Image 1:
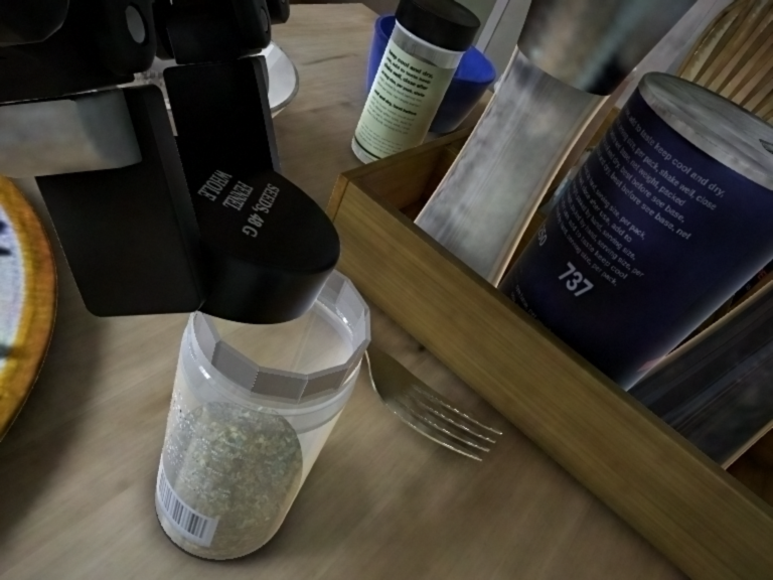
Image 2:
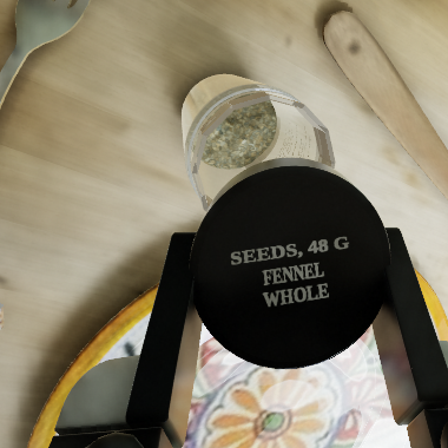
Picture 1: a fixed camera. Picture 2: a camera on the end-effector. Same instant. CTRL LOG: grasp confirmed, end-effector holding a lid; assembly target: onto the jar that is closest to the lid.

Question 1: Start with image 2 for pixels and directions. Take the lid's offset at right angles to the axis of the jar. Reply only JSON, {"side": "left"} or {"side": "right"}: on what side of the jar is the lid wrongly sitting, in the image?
{"side": "right"}

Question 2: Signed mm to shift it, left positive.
2.6 mm

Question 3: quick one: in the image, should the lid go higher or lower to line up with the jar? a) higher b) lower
a

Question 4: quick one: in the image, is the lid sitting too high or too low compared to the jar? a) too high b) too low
b

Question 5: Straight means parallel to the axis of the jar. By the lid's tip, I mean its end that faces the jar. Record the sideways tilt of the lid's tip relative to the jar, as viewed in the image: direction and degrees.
Right, 13°

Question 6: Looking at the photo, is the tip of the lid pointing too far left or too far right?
It's pointing too far right.

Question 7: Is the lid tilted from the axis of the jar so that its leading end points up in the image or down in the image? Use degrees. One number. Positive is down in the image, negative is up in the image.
+8
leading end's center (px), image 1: (218, 249)
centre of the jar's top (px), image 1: (290, 307)
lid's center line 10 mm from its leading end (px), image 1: (236, 212)
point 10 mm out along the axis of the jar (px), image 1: (300, 277)
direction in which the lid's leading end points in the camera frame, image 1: [-0.51, 0.74, 0.43]
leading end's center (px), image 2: (288, 246)
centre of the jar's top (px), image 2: (268, 168)
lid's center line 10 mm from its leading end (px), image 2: (291, 262)
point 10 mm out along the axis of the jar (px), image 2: (277, 179)
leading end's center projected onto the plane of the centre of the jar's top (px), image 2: (277, 227)
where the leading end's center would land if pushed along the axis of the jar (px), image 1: (211, 284)
